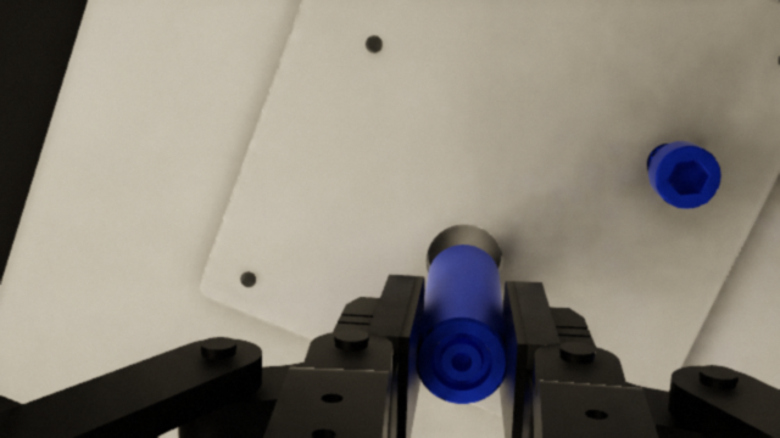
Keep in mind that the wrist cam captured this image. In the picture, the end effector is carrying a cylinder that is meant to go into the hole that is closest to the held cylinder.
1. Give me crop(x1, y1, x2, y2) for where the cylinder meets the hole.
crop(350, 160, 600, 410)
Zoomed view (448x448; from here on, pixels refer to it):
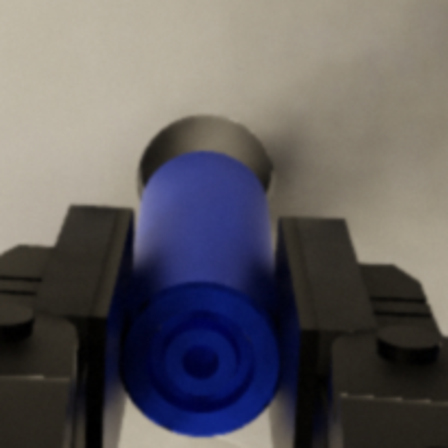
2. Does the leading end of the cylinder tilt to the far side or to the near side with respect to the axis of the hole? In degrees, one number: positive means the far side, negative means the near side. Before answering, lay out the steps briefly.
Leading end at [204, 212]
30 mm back along its center line: [202, 294]
If it were straight, that would be at [202, 287]
The difference has a component of 6.5 px to the far side
At about 8.86 px/mm, that's 6.5 / 8.86 = 0.7 mm
Its tail end leans asin(0.7 / 30) = 1° that way, so its leading end points to the near side
Final answer: -1
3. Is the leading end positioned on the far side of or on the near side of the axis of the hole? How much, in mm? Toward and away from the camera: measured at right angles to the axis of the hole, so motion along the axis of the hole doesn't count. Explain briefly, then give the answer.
Leading end at [204, 212], hole at [205, 181]
Gap along the axis ≈ 3.7 mm
Pushed straight in, it lands at [204, 204]
Its miss has a component of 22.4 px to the far side
Scale that way ≈ 7.6 px/mm
Offset = 22.4 / 7.6 = 2.9 mm
Final answer: Far side, 2.9 mm
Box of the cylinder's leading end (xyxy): [140, 150, 268, 272]
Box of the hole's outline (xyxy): [138, 115, 273, 246]
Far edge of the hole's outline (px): [204, 247]
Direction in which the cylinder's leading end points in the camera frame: [0.08, -0.23, 0.97]
